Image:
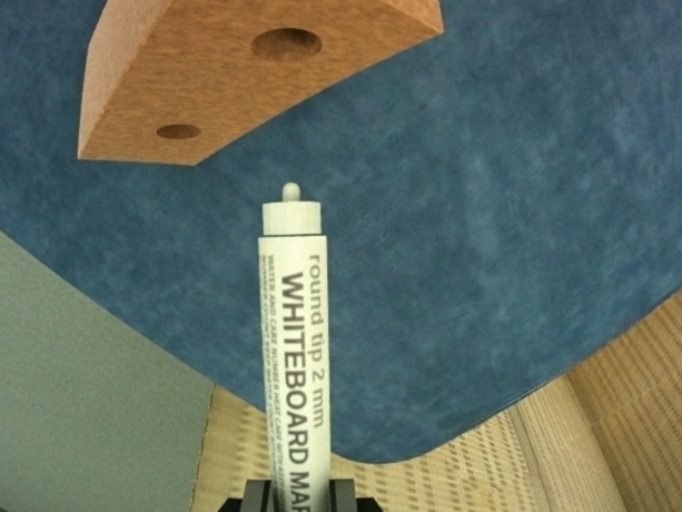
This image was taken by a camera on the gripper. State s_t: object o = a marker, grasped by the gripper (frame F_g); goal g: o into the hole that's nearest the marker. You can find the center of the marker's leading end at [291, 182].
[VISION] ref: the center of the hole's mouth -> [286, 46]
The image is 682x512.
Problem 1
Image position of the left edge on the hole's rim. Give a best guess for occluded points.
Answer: [250, 47]
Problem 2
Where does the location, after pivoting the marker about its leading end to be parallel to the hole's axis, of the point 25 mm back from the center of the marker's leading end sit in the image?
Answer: [294, 287]
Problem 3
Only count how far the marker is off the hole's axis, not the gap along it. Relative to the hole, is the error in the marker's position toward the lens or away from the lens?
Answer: Away from the lens
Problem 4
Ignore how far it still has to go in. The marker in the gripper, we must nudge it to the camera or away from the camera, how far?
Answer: To the camera, 5.8 mm.
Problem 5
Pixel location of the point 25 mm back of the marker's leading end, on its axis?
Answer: [293, 287]
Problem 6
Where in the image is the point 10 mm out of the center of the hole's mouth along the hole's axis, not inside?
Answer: [287, 81]
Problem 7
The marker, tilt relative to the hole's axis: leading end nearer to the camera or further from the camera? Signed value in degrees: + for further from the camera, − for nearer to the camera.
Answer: -6
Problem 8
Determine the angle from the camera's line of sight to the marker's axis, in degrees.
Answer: 83
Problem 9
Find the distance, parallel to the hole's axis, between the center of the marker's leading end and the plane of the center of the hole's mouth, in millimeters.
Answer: 33.7 mm
